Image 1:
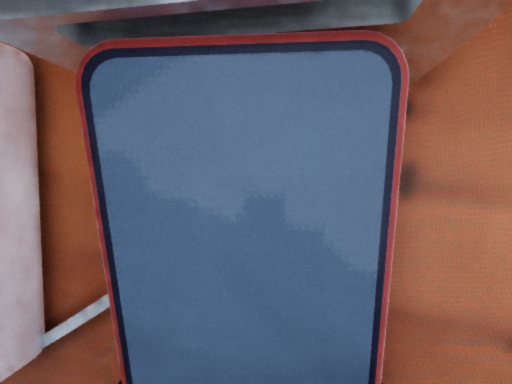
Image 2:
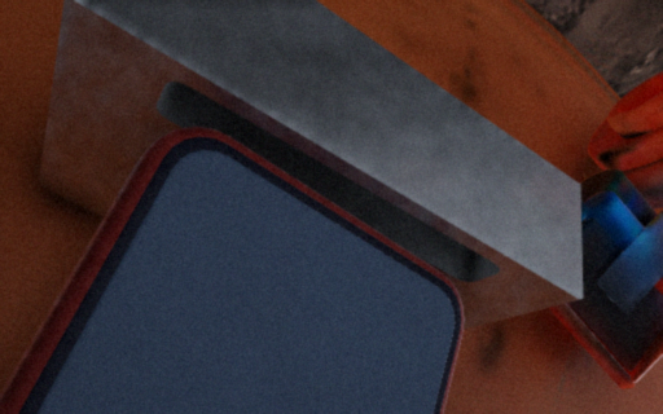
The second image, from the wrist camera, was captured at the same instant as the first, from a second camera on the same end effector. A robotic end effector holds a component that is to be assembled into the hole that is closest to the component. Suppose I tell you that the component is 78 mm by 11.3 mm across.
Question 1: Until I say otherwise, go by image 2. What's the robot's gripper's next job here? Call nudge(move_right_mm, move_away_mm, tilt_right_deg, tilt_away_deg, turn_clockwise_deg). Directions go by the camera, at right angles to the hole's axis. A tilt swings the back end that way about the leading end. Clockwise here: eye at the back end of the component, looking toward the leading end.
nudge(0.3, -5.3, 4, -9, -7)
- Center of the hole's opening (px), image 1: (225, 24)
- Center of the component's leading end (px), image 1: (238, 37)
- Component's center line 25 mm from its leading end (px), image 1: (241, 144)
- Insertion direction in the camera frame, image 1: [-0.01, -1.00, -0.07]
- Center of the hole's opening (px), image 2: (343, 196)
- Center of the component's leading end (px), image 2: (336, 213)
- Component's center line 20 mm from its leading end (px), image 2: (303, 301)
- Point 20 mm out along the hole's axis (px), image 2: (317, 284)
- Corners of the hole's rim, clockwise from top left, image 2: (169, 74), (507, 270), (467, 284), (153, 111)
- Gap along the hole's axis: 0.9 mm
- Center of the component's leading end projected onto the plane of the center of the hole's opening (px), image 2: (337, 210)
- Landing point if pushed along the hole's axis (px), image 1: (238, 33)
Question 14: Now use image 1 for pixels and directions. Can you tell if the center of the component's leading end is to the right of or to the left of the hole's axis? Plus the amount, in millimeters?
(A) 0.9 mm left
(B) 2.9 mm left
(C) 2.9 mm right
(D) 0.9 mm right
C
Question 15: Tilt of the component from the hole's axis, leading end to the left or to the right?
Left
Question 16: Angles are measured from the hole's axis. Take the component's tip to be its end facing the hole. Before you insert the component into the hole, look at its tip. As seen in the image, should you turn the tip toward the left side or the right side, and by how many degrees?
The right side, 2 degrees
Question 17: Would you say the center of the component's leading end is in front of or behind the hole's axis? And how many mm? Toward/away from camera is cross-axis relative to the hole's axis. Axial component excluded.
4.5 mm behind
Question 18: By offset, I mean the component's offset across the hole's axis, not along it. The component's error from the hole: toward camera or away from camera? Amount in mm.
Away from camera, 4.5 mm.
